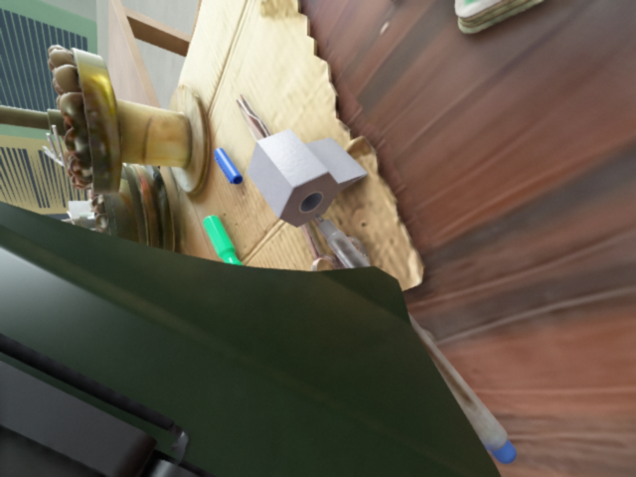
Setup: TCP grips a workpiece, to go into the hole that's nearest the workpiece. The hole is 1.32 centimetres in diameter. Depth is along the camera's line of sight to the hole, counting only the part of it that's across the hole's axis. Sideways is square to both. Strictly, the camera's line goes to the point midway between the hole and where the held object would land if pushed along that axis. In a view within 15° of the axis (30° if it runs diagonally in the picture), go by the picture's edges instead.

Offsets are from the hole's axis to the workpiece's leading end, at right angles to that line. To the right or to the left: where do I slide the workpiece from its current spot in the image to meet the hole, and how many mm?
To the right, 1.9 mm

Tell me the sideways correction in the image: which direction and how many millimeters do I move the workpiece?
Right, 1.9 mm

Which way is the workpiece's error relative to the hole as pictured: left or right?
Left

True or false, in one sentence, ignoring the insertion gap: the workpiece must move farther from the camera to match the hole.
False, it must not move farther from the camera.

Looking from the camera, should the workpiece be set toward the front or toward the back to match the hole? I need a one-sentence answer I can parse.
It should be set toward the front.

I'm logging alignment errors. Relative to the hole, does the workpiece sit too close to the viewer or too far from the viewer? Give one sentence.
It sits too far from the viewer.
